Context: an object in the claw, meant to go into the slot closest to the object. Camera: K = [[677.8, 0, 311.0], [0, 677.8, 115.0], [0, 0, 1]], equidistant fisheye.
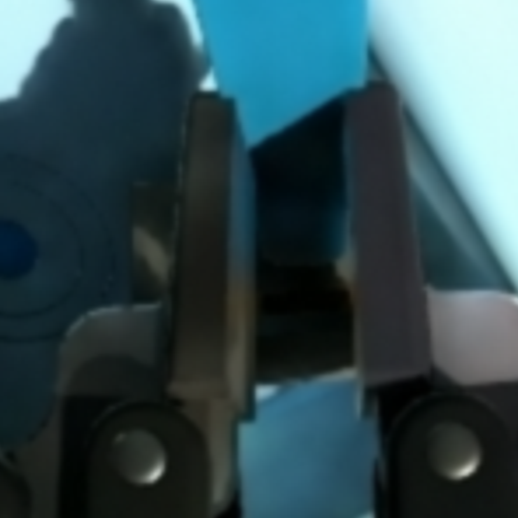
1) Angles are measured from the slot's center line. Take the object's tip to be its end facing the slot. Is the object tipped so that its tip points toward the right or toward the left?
Its tip points toward the right.
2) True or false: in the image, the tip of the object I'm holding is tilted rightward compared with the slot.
True
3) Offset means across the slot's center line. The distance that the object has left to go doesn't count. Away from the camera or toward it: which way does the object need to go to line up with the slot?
toward
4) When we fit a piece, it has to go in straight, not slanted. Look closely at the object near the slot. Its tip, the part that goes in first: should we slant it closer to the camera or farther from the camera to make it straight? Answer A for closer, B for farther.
A
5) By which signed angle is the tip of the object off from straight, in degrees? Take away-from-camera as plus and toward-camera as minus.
+9°
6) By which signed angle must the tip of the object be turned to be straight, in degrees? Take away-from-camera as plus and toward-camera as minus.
-9°
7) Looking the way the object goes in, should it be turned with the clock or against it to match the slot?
Against it
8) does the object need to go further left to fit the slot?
no
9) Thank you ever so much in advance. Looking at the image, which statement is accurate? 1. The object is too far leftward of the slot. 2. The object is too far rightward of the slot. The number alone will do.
1
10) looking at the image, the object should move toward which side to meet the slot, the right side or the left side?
the right side
